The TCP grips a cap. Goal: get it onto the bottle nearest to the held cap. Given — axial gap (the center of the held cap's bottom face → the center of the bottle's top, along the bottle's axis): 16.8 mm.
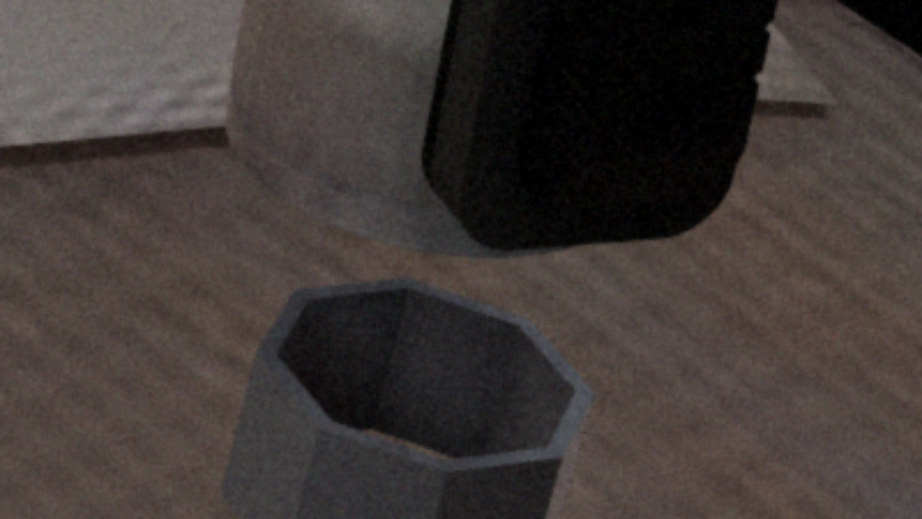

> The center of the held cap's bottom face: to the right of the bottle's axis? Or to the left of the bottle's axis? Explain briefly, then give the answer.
Leading end at (432, 151), bottle at (426, 372)
Gap along the axis ≈ 16.8 mm
Pushed straight on, it lands at (383, 336)
Its miss has a component of 50.6 px to the left
Scale that way ≈ 13.22 px/mm
Offset = 50.6 / 13.22 = 3.8 mm
=> Left
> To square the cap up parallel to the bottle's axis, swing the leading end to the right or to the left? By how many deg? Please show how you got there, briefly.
Leading end at (432, 151)
10 mm back along its center line: (455, 34)
If it were straight, that would be at (462, 37)
The difference has a component of 8.0 px to the left
At about 13.57 px/mm, that's 8.0 / 13.57 = 0.6 mm
Its top leans asin(0.6 / 10) = 3° that way, so its leading end points to the right
=> 3° left
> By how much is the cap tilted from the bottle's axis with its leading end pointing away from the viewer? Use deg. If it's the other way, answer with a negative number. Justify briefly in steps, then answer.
Leading end at (432, 151)
10 mm back along its center line: (455, 34)
If it were straight, that would be at (462, 37)
The difference has a component of 2.2 px away from the viewer
At about 6.57 px/mm, that's 2.2 / 6.57 = 0.3 mm
Its top leans asin(0.3 / 10) = 2° that way, so its leading end points toward the viewer
=> -2
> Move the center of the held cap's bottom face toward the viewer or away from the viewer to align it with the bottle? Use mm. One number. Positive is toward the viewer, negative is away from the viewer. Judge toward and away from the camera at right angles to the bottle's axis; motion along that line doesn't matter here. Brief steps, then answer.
Leading end at (432, 151), bottle at (426, 372)
Gap along the axis ≈ 16.8 mm
Pushed straight on, it lands at (383, 336)
Its miss has a component of 23.4 px away from the viewer
Scale that way ≈ 6.96 px/mm
Offset = 23.4 / 6.96 = 3.4 mm
=> 3.4
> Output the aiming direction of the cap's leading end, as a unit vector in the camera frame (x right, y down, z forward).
[-0.18, 0.85, 0.50]
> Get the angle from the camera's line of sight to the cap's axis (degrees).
62
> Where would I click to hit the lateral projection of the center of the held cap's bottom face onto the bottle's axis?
(476, 186)
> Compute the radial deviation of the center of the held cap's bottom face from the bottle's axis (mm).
5.1
